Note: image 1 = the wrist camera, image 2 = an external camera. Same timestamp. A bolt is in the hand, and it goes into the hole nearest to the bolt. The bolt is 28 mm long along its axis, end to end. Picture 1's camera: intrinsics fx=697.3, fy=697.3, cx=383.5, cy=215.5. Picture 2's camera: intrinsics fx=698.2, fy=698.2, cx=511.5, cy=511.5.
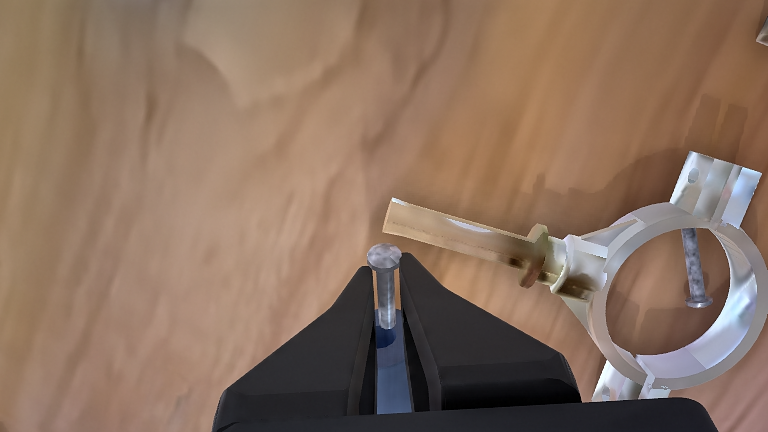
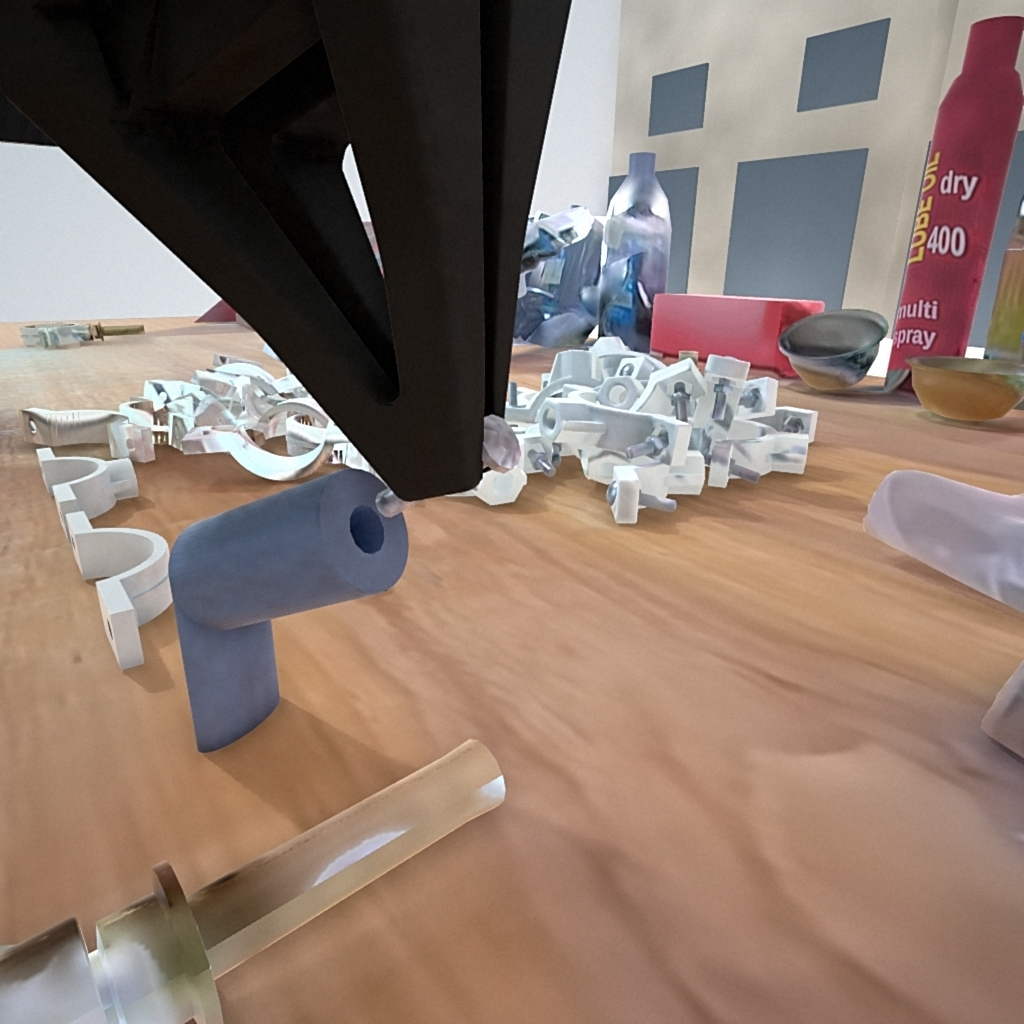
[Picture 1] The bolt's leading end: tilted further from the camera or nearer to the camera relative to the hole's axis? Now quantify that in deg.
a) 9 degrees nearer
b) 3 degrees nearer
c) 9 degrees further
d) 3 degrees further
c
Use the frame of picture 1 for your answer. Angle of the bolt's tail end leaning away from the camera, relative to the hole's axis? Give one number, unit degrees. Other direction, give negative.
-9
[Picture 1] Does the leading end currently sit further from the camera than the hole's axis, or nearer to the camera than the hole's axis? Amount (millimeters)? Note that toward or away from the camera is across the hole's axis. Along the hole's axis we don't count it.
Nearer, 3.9 mm
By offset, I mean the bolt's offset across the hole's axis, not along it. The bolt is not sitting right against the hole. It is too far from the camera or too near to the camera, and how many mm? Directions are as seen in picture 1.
Too near to the camera, by 3.9 mm.
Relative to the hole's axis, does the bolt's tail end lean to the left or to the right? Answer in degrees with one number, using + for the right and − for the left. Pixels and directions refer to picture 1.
6
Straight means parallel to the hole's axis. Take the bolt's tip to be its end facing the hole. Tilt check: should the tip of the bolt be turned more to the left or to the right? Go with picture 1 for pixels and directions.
right
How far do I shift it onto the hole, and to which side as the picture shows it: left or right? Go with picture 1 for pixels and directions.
2.6 mm to the left
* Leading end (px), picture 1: (387, 322)
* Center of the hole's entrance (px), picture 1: (380, 336)
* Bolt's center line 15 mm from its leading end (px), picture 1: (385, 286)
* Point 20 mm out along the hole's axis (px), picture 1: (367, 283)
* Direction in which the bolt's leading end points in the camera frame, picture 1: [0.03, 0.71, 0.70]
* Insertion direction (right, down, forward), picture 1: [0.17, 0.80, 0.58]
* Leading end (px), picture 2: (386, 504)
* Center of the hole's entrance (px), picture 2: (367, 529)
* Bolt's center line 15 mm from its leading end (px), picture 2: (447, 471)
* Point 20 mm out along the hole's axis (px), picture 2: (459, 502)
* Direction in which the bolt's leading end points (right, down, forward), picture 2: [-0.73, 0.33, 0.60]
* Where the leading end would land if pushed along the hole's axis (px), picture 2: (349, 516)
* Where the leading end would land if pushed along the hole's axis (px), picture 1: (392, 344)
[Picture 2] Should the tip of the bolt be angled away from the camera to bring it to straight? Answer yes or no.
no
